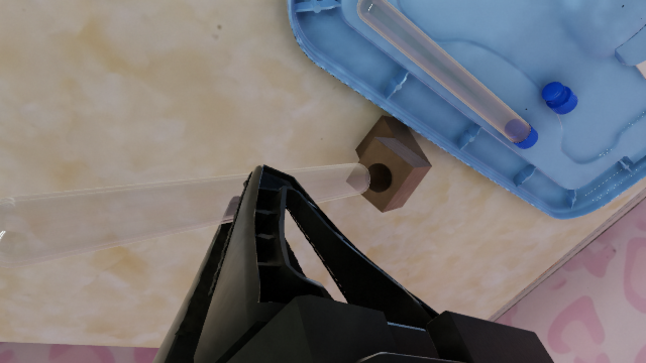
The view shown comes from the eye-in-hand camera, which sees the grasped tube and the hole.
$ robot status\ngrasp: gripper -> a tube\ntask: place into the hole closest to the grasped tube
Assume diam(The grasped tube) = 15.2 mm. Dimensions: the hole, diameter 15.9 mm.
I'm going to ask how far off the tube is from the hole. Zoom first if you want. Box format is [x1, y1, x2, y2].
[280, 100, 420, 240]
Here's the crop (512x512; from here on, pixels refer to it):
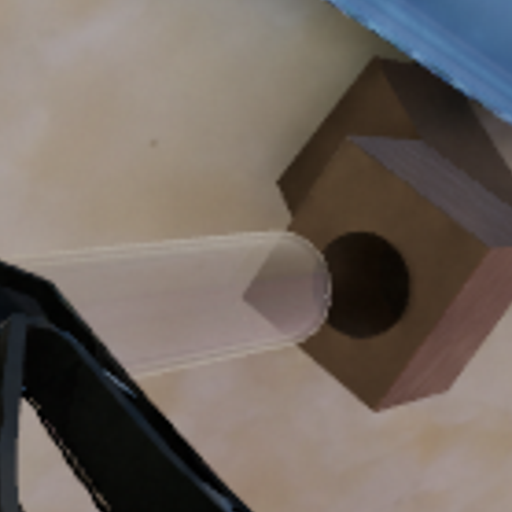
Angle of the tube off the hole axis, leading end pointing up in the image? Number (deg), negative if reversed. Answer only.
1.1
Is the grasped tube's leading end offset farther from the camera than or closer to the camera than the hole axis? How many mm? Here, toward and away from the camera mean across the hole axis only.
closer, 1.6 mm
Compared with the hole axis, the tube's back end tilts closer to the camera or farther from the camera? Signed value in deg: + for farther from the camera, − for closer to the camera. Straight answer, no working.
0.1
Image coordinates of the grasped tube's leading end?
(279, 288)
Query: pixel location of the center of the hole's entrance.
(360, 285)
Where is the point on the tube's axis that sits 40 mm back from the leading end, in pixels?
(110, 314)
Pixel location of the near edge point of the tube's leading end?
(331, 282)
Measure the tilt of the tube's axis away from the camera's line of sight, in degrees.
28.0 degrees
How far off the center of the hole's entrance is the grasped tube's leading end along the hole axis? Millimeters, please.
28.2 mm
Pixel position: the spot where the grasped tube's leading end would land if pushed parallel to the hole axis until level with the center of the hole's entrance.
(369, 277)
